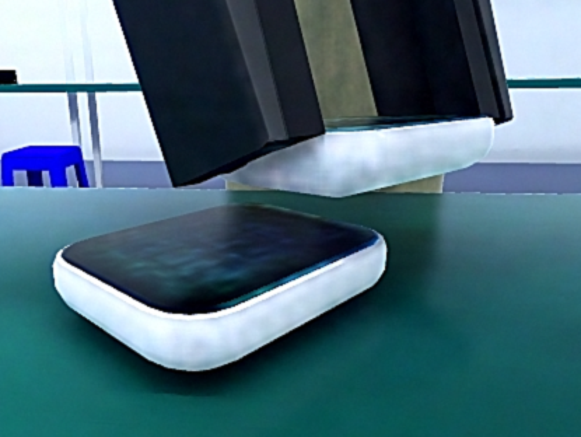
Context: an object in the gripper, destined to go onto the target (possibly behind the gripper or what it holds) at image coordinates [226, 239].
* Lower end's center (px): [346, 178]
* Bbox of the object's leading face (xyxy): [211, 162, 479, 205]
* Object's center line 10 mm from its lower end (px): [347, 124]
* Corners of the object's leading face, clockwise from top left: [211, 186], [347, 162], [479, 171], [343, 205]
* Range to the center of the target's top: 7.9 cm
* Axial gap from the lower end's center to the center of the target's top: 6.2 mm
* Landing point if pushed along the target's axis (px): [344, 210]
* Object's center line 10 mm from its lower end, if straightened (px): [350, 124]

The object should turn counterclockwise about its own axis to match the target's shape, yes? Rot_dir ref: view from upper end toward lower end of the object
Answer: Yes

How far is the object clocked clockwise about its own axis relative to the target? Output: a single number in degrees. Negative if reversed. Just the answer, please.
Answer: +4.7

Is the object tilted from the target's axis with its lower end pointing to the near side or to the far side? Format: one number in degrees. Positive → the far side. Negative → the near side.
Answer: -3.0

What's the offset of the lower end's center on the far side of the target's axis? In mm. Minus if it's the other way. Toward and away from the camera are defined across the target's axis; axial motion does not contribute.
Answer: +19.9

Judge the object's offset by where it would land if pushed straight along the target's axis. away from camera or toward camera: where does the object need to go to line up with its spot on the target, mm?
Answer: toward camera, 19.9 mm

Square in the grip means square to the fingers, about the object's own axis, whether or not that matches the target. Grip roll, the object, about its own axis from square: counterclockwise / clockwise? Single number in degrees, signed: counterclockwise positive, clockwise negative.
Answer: +0.4

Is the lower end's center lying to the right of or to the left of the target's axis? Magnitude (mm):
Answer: Right, 20.4 mm
